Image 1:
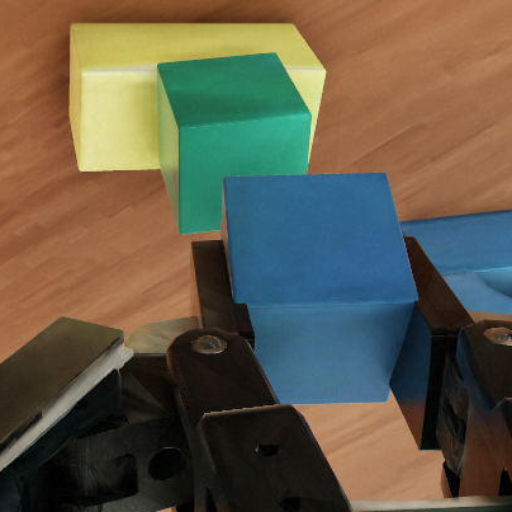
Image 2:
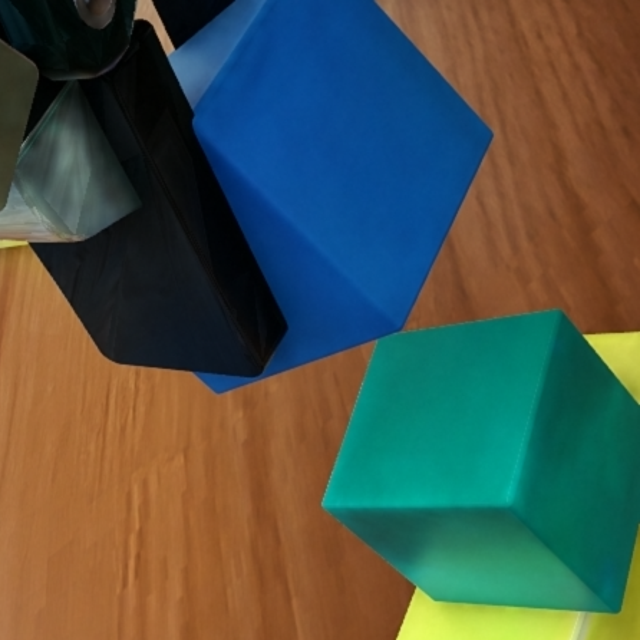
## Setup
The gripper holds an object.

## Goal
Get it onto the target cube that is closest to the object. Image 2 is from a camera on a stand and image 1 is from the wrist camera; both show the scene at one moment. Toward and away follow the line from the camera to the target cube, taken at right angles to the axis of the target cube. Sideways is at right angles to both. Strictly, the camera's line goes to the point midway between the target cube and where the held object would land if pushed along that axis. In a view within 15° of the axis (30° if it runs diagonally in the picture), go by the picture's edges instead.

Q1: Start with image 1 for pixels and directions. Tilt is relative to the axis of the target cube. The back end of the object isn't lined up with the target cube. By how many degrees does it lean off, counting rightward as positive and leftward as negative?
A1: -11.7°
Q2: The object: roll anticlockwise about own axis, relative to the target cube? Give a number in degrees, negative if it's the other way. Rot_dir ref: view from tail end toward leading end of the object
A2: 0.8
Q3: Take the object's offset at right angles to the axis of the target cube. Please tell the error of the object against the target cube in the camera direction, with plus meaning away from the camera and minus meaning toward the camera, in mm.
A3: -7.4 mm
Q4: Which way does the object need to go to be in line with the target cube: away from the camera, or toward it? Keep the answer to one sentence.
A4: It needs to go away from the camera.
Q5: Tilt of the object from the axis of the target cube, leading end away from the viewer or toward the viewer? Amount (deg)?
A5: toward, 7.4 degrees
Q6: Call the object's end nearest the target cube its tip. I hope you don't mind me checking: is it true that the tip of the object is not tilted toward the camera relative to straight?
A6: No
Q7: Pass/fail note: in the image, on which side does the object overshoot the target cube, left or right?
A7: Right
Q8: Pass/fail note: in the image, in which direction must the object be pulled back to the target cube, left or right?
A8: Left
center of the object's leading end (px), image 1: [297, 229]
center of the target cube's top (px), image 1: [244, 177]
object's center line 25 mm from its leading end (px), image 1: [314, 339]
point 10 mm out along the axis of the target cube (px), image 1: [255, 203]
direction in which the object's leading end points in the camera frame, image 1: [-0.02, -0.74, 0.67]
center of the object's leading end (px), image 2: [350, 272]
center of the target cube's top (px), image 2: [435, 409]
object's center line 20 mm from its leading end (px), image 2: [225, 149]
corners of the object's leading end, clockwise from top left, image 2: [310, 228], [498, 133], [404, 333], [216, 398]
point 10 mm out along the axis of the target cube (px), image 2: [394, 368]
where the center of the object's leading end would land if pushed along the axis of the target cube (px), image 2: [492, 420]
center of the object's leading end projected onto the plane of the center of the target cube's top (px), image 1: [256, 141]
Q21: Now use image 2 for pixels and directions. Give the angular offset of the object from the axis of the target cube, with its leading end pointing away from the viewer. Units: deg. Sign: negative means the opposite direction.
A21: -13.7
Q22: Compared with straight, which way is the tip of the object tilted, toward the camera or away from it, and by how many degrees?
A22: Toward the camera, 13.7°
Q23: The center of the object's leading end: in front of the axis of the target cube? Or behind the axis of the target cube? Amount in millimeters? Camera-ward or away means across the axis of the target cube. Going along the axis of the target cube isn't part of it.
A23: in front, 8.2 mm
